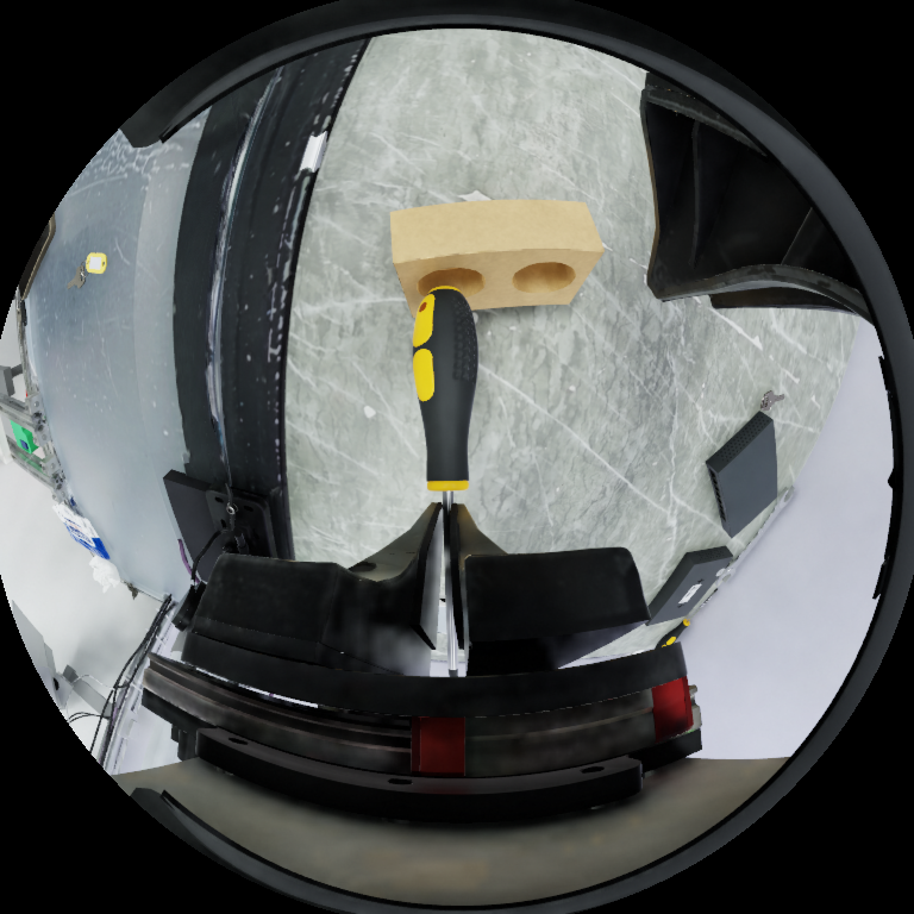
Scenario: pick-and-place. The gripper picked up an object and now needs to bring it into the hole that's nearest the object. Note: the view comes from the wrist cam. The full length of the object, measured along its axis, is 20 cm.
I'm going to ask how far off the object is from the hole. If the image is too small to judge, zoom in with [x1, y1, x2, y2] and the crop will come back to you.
[290, 200, 610, 520]
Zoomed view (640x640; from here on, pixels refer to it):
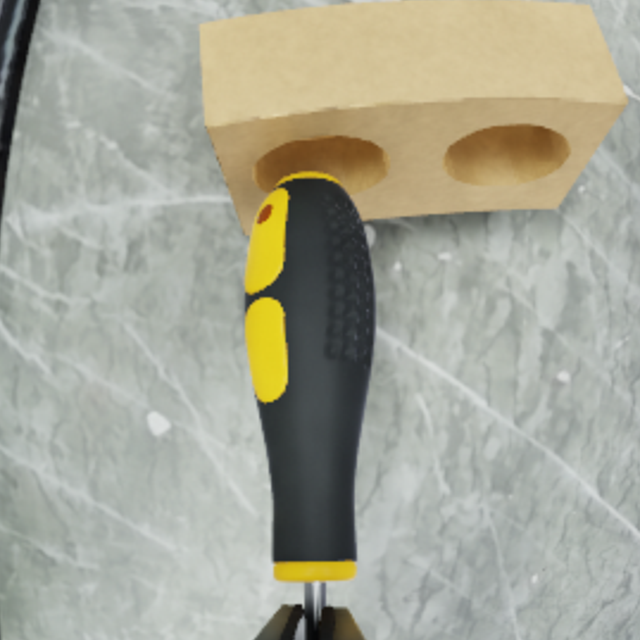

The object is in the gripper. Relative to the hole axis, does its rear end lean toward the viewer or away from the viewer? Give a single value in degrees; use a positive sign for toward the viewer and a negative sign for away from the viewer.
5

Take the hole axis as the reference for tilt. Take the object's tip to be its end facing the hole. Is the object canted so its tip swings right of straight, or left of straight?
Right

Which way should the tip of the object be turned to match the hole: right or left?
Left
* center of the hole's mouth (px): (322, 170)
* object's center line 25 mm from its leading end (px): (309, 269)
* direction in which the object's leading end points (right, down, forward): [-0.02, -1.00, 0.09]
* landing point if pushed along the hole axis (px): (306, 175)
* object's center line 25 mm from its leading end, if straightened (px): (320, 271)
